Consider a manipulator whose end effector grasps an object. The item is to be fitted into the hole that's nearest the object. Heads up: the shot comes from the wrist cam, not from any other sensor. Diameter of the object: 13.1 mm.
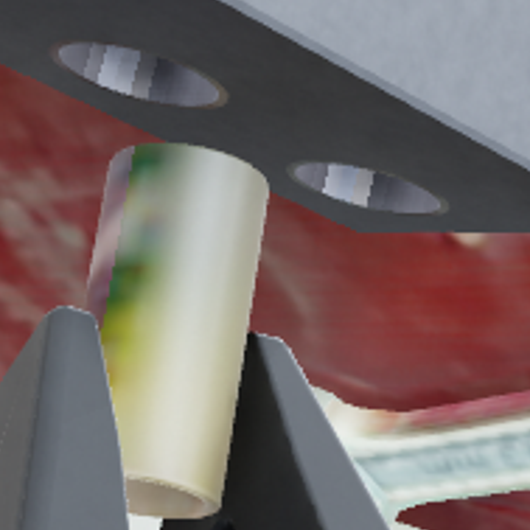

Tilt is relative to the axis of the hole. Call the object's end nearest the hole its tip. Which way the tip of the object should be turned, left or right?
It should be turned to the right.
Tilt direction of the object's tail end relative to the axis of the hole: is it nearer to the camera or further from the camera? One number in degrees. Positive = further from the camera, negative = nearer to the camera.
-10
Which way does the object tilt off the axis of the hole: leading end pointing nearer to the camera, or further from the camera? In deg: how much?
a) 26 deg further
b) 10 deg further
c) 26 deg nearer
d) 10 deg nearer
b
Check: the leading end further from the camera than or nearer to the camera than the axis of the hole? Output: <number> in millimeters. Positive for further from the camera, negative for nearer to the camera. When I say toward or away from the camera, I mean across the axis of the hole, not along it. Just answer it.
-5.2
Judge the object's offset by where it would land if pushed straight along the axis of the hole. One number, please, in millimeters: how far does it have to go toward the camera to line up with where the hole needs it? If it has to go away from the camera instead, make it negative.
-5.2 mm
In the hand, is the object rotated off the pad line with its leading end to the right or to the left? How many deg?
0 deg
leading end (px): (189, 176)
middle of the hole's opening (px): (138, 75)
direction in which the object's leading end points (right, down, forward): [0.15, -0.94, 0.29]
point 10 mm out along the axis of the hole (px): (108, 187)
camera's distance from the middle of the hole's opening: 16.1 cm
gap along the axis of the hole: 8.5 mm
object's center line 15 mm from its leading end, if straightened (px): (142, 353)
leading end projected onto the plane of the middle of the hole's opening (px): (215, 79)
